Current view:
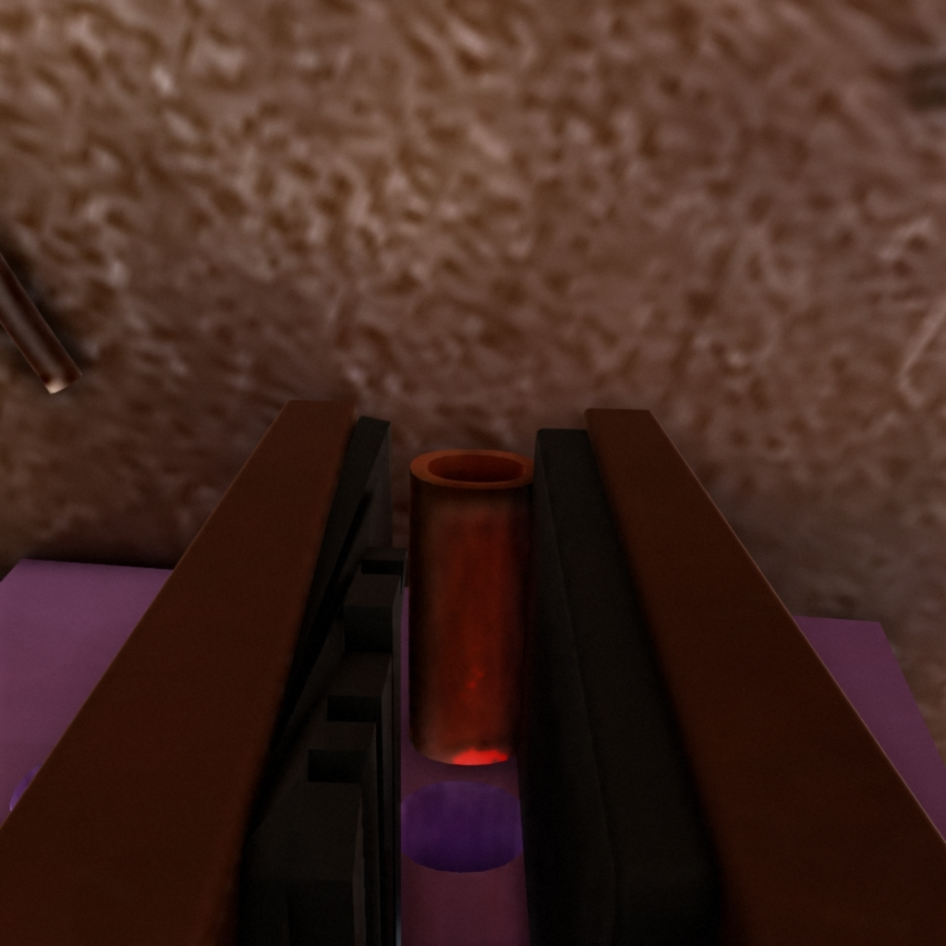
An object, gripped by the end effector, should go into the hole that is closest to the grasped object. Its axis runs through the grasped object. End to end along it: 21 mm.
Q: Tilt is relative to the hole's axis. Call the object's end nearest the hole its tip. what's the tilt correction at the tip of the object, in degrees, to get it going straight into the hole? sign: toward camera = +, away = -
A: -6.8°
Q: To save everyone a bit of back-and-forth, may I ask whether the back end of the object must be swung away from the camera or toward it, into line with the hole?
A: Toward
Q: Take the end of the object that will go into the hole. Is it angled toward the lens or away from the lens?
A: Toward the lens
